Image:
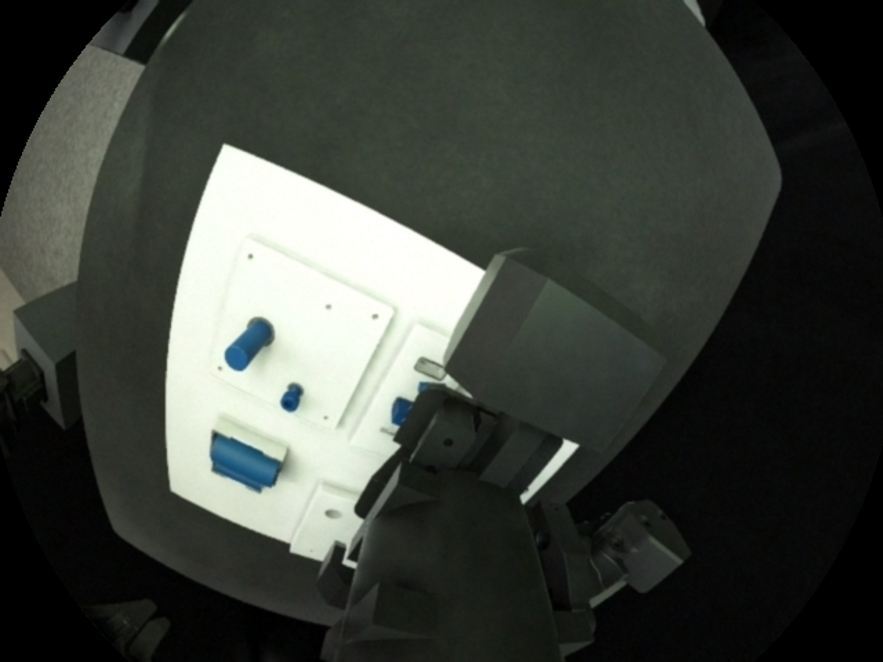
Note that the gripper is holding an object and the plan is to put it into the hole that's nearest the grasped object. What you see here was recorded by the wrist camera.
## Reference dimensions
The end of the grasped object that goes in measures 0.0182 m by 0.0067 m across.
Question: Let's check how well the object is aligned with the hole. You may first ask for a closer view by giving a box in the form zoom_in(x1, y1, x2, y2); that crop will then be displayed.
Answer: zoom_in(340, 300, 480, 440)
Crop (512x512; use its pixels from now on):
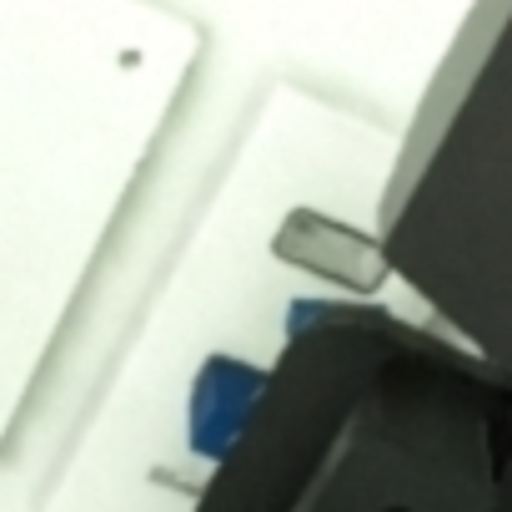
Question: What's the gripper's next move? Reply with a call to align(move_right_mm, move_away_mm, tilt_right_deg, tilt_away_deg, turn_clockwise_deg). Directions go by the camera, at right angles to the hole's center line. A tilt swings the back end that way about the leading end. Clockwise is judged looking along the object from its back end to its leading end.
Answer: align(2.4, -5.3, -8, -2, 16)
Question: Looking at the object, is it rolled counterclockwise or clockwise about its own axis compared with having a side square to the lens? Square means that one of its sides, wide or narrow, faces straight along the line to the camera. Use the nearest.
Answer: Clockwise
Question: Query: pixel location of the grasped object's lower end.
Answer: [335, 316]
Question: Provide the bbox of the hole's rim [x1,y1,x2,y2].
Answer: [280, 215, 389, 286]
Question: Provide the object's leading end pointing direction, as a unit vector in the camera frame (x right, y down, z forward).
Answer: [-0.27, -0.38, 0.88]
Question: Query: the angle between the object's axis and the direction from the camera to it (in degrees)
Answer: 36.0°
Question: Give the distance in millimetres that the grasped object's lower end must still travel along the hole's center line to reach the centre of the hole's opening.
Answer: 13.6 mm
